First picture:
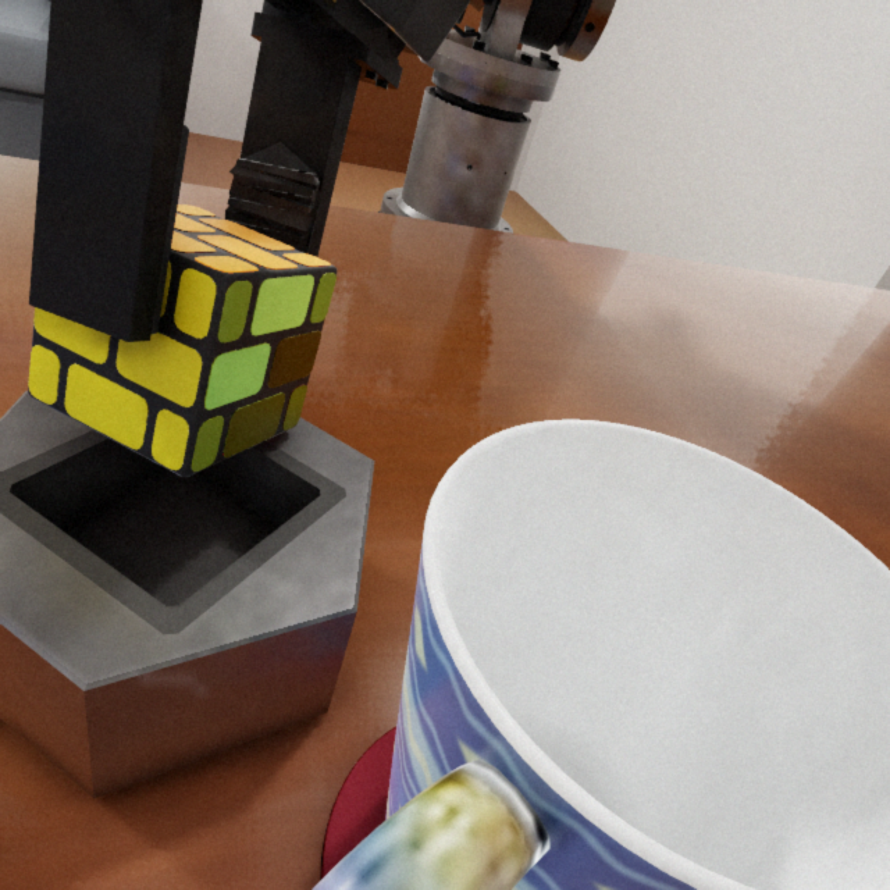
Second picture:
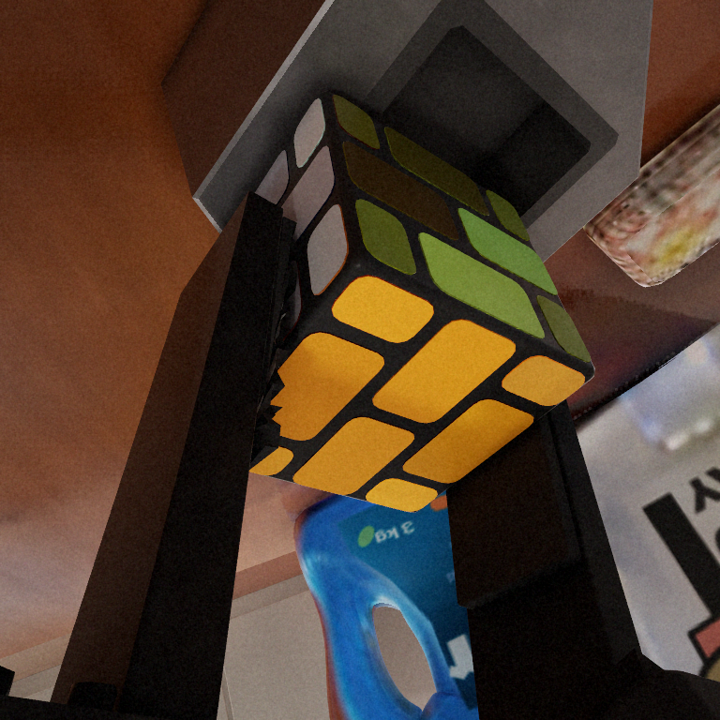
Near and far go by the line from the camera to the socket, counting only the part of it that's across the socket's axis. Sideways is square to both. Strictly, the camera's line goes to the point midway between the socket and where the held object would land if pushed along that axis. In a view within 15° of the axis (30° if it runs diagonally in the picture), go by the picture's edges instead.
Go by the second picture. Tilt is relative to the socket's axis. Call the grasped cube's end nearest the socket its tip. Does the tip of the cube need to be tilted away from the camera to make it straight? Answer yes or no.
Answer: no
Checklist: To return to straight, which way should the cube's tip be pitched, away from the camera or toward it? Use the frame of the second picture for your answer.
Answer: The tip should be pitched 10° toward the camera.
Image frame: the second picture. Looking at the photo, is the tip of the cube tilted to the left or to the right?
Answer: To the right.
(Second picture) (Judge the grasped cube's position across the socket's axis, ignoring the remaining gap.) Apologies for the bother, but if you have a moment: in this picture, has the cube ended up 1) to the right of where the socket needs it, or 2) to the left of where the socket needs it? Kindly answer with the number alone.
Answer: 2
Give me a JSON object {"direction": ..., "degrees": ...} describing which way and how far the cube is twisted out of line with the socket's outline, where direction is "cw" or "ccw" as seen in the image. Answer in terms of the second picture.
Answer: {"direction": "ccw", "degrees": 5}
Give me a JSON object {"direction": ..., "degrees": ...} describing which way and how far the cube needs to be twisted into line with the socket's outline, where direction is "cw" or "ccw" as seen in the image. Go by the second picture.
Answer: {"direction": "cw", "degrees": 5}
